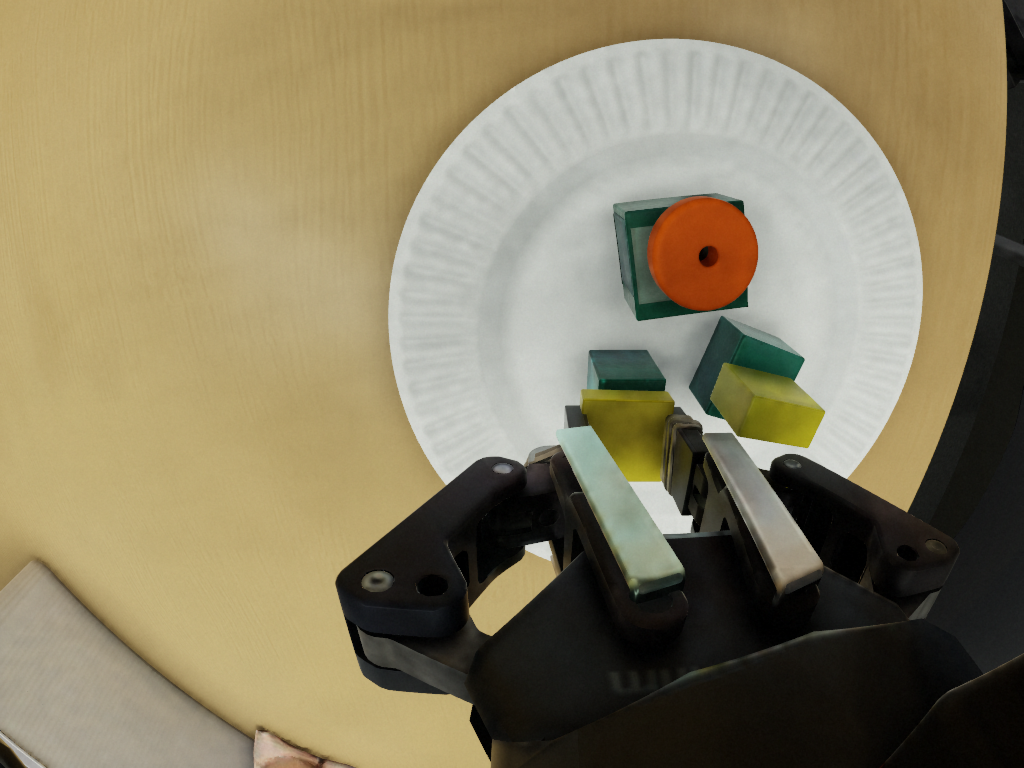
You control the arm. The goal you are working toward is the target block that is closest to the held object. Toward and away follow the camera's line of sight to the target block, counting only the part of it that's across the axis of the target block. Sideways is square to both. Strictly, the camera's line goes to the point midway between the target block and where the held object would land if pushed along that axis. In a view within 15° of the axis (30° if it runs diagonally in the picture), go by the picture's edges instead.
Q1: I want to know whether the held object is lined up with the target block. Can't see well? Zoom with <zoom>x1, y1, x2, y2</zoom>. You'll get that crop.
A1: <zoom>530, 330, 680, 480</zoom>
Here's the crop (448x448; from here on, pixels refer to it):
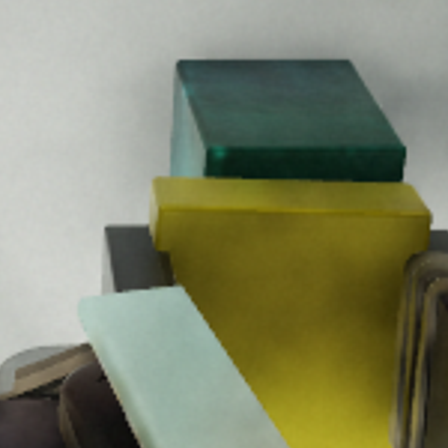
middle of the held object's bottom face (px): (271, 300)
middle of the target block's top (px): (296, 281)
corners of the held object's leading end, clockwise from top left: (150, 173), (414, 180), (378, 415), (132, 413)
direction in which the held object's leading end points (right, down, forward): [0.04, -0.36, 0.93]
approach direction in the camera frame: [0.01, -0.43, 0.90]
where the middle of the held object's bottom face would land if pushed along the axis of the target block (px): (267, 288)
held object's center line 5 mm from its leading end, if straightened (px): (279, 322)
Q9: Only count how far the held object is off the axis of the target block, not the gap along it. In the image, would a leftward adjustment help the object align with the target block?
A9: No
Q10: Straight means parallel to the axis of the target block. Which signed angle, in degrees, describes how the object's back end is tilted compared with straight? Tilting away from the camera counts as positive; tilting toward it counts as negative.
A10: -4.8°
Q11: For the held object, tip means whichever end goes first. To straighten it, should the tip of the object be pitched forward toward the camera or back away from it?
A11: The tip should be pitched forward toward the camera.
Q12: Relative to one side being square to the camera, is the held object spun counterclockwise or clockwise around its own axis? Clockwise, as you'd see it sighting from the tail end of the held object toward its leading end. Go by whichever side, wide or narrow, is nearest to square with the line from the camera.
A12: clockwise
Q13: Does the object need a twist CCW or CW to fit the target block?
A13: It needs a 1.7° twist CCW.
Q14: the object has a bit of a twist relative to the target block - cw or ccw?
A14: cw
